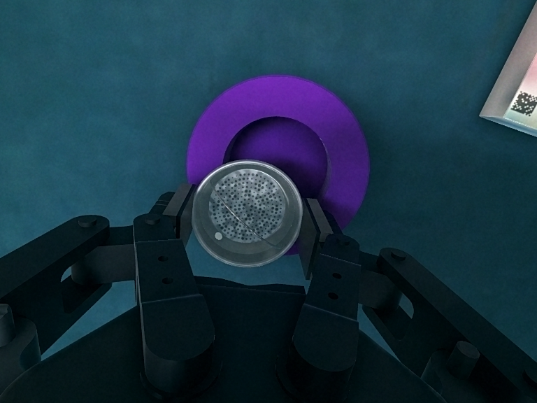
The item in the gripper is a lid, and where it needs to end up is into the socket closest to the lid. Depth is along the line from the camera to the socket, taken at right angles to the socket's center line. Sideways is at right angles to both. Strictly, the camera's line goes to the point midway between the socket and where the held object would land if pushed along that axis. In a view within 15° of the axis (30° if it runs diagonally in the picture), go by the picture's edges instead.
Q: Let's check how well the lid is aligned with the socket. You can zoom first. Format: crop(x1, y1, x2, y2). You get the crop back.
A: crop(90, 30, 380, 320)
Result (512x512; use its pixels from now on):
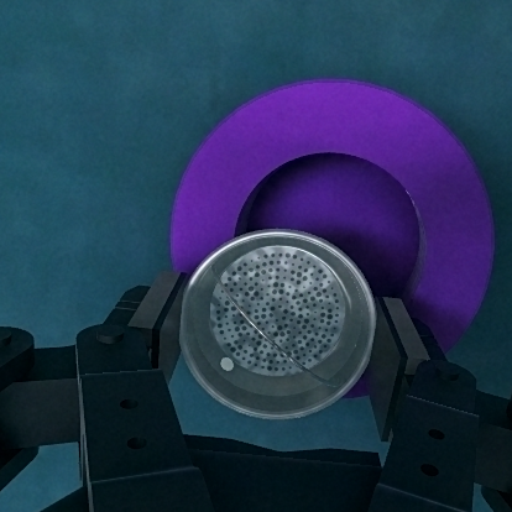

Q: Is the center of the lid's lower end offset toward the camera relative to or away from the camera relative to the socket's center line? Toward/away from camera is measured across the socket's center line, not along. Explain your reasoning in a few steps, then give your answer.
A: Leading end at [278, 312], socket at [328, 252]
Gap along the axis ≈ 2.9 mm
Pushed straight in, it lands at [279, 309]
Its miss has a component of 71.6 px away from the camera
Scale that way ≈ 3.4 px/mm
Offset = 71.6 / 3.4 = 21.1 mm
=> away

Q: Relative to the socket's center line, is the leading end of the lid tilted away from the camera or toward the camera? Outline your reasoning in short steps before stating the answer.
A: Leading end at [278, 312]
30 mm back along its center line: [279, 348]
If it were straight, that would be at [260, 351]
The difference has a component of 9.4 px toward the camera
At about 3.97 px/mm, that's 9.4 / 3.97 = 2.4 mm
Its back end leans asin(2.4 / 30) = 5° that way, so its leading end points away from the camera
=> away

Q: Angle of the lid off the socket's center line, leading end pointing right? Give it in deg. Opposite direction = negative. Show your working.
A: Leading end at [278, 312]
30 mm back along its center line: [279, 348]
If it were straight, that would be at [260, 351]
The difference has a component of 16.5 px right
At about 4.29 px/mm, that's 16.5 / 4.29 = 3.8 mm
Its back end leans asin(3.8 / 30) = 7° that way, so its leading end points left
=> -7
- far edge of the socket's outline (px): [294, 336]
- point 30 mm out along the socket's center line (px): [321, 278]
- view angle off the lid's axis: 16°
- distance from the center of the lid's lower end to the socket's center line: 22.2 mm
